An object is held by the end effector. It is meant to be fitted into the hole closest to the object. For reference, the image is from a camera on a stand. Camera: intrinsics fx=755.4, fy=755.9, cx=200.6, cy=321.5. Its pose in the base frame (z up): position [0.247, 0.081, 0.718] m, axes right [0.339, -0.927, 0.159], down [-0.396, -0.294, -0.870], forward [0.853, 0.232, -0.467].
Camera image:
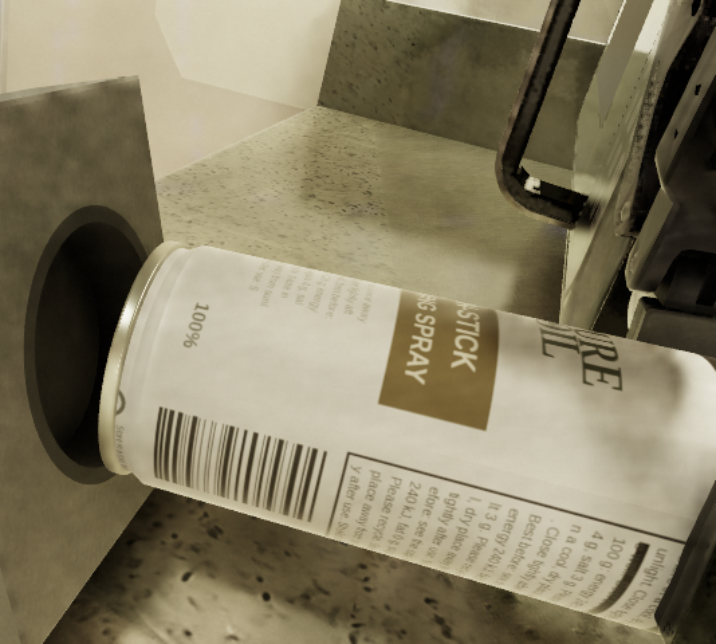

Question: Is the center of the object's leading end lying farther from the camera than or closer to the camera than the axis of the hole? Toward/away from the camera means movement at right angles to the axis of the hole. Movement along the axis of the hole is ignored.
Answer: Farther
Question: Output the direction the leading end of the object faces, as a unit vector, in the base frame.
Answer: [-0.06, 1.00, -0.05]
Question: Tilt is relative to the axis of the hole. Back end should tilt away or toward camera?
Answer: toward
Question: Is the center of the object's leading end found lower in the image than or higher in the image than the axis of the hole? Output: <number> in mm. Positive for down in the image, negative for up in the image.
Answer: 2.3
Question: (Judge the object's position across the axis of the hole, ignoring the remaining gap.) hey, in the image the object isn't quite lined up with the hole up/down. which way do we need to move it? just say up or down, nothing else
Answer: up
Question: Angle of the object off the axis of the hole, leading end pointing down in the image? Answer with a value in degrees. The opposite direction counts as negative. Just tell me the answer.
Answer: -12.6
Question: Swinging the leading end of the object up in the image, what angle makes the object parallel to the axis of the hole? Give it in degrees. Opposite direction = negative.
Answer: -12.6
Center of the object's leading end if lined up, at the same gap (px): x=138, y=344
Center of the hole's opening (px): x=104, y=344
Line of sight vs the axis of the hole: 61.2 deg
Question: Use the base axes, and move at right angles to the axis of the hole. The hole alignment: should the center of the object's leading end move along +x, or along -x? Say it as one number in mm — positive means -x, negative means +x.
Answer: 1.8
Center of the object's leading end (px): x=145, y=356
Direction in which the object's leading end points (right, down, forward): [-0.95, -0.23, 0.20]
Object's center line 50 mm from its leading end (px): x=375, y=415
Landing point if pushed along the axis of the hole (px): x=111, y=355
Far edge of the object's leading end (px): x=173, y=352
